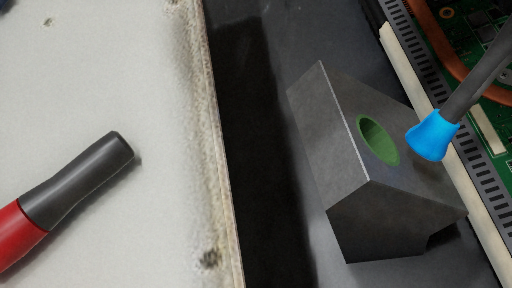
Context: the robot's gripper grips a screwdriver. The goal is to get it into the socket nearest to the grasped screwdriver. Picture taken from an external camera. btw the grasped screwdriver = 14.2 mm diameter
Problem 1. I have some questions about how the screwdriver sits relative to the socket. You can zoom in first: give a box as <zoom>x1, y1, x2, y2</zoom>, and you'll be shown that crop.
<zoom>282, 40, 512, 270</zoom>
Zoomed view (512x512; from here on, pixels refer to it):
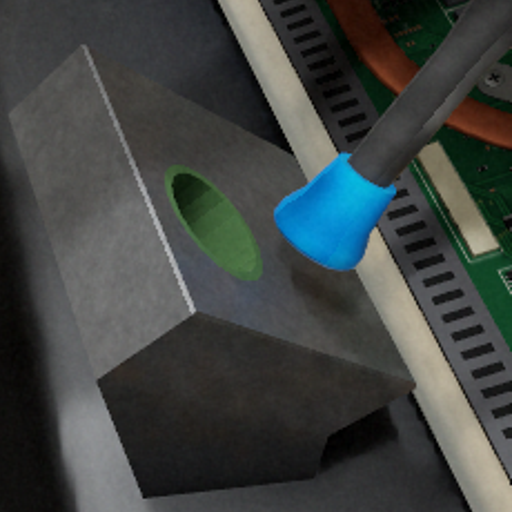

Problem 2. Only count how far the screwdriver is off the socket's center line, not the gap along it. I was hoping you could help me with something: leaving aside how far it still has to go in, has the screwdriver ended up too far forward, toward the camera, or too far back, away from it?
back

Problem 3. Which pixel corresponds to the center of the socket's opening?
(214, 221)

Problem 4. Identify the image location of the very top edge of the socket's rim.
(177, 173)

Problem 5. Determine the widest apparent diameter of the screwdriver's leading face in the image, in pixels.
98

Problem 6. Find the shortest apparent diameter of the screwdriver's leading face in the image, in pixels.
31

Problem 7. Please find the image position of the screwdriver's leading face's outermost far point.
(322, 232)

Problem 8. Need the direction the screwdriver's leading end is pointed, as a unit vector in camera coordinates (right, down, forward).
[-0.44, 0.75, 0.50]

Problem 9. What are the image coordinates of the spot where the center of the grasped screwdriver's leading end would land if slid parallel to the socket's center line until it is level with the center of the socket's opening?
(266, 272)
